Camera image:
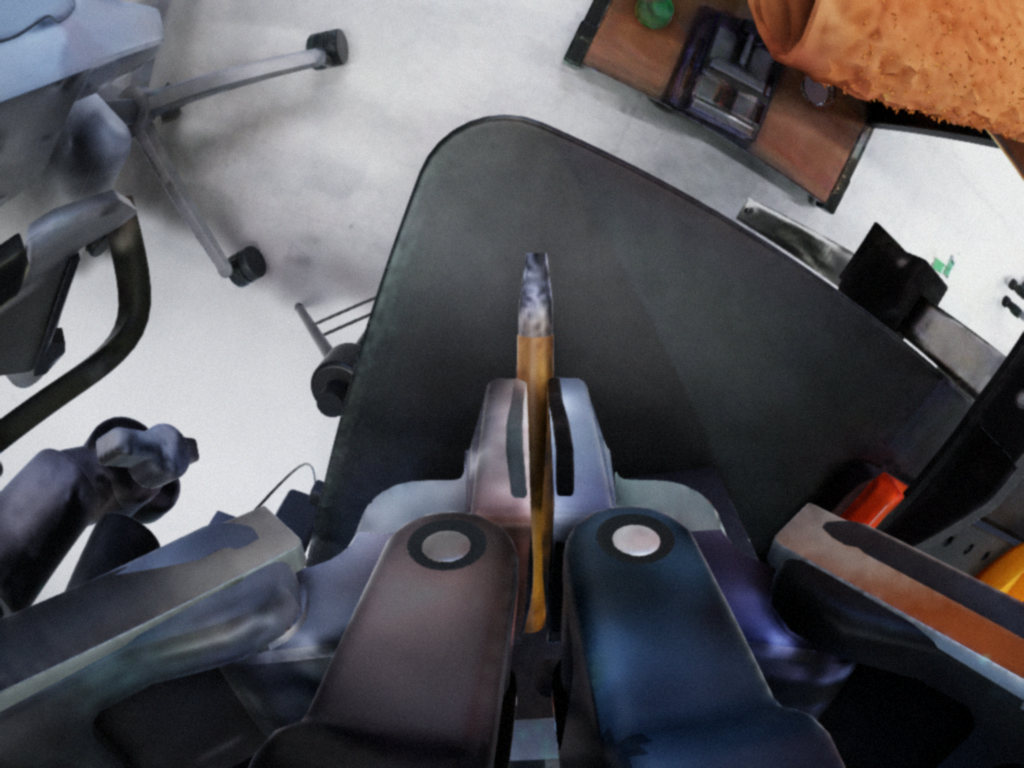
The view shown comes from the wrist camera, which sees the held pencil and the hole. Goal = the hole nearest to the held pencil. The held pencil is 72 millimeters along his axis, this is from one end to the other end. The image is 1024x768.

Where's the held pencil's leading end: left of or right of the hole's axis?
left

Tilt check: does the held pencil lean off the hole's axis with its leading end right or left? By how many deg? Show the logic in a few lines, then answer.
Leading end at (529, 625)
50 mm back along its center line: (534, 391)
If it were straight, that would be at (489, 425)
The difference has a component of 52.6 px right
At about 6.53 px/mm, that's 52.6 / 6.53 = 8.1 mm
Its tail end leans asin(8.1 / 50) = 9° that way, so its leading end points left
Answer: 9 deg left

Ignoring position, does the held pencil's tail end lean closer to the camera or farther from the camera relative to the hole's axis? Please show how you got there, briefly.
If it were straight, the held pencil would be seen about 35° from end-on
It's seen about 48° from end-on
Its tail end leans 48 - 35 = 13° farther from the camera, so its leading end points closer to the camera
Answer: farther

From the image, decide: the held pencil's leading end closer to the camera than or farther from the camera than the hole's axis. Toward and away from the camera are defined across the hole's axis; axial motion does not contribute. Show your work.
Leading end at (529, 625), hole at (556, 677)
Gap along the axis ≈ 9.3 mm
Pushed straight in, it lands at (534, 648)
Its miss has a component of 32.7 px farther from the camera
Scale that way ≈ 3.85 px/mm
Offset = 32.7 / 3.85 = 8.5 mm
Answer: farther
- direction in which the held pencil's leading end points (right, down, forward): [0.00, 0.97, 0.26]
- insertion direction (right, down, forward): [0.14, 0.87, 0.47]
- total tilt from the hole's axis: 15 deg
